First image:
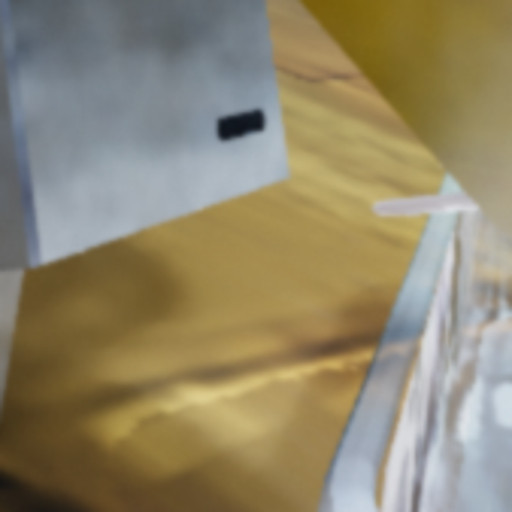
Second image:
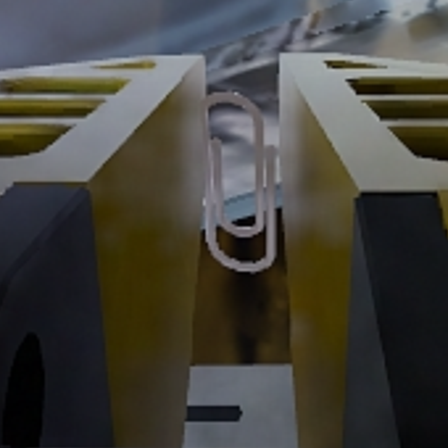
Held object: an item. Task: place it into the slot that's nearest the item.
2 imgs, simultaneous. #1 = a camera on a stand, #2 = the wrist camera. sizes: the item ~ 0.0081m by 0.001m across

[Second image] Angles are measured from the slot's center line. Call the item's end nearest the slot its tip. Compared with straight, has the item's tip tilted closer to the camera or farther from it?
Farther from the camera.
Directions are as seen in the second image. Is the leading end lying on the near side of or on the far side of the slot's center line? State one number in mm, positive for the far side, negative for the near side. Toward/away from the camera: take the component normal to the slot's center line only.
+7
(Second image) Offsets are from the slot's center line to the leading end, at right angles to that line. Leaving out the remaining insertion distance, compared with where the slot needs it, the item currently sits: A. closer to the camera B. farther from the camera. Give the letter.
B
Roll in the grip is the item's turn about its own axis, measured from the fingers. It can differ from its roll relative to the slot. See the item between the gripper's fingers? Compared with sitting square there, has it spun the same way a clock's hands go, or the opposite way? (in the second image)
It has spun the same way as a clock's hands, by 14°.
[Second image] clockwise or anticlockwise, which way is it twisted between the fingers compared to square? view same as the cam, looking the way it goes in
clockwise
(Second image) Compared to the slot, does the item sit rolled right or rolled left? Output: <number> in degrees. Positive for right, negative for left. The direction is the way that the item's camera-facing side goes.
-13
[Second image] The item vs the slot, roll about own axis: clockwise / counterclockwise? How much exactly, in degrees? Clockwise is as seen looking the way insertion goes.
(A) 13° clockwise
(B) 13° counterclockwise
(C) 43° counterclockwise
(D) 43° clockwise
A
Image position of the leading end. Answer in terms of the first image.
[378, 210]
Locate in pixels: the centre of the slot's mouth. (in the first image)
[242, 124]
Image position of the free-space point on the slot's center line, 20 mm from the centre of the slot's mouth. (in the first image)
[418, 102]
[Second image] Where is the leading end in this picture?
[241, 269]
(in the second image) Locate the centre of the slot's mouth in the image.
[204, 413]
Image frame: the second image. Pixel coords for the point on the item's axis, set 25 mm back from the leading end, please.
[236, 121]
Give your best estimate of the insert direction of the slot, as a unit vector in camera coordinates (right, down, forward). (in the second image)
[0.13, 0.71, 0.70]
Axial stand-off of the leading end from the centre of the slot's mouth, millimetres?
17 mm
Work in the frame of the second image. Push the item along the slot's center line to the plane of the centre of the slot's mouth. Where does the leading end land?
[254, 352]
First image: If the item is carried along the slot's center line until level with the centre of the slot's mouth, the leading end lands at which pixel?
[221, 222]
